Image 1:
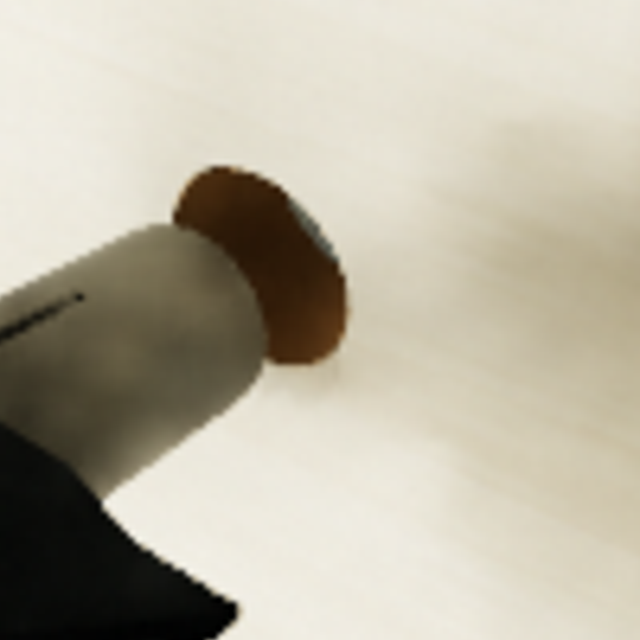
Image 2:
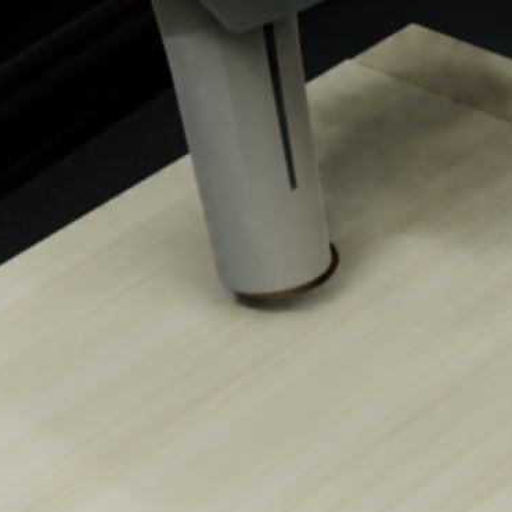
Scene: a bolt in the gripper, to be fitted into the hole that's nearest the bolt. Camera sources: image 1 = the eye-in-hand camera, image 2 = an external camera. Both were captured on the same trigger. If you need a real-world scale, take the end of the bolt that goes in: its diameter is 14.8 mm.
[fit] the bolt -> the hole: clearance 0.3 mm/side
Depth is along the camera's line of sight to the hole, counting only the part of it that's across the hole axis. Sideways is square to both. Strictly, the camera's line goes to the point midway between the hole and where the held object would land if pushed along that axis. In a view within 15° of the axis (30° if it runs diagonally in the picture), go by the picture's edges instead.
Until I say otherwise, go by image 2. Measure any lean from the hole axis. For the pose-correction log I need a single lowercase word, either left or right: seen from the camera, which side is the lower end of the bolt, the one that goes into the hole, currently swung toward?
right
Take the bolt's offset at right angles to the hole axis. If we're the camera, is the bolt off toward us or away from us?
toward us
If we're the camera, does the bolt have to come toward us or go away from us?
away from us
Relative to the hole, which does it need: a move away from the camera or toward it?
away
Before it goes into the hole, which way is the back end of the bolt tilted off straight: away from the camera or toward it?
The back end is tilted 10° away from the camera.
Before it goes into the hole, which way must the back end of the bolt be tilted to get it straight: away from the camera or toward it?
The back end must be tilted 10° toward the camera.
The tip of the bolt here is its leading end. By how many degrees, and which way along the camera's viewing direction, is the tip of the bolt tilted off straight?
10° toward the camera
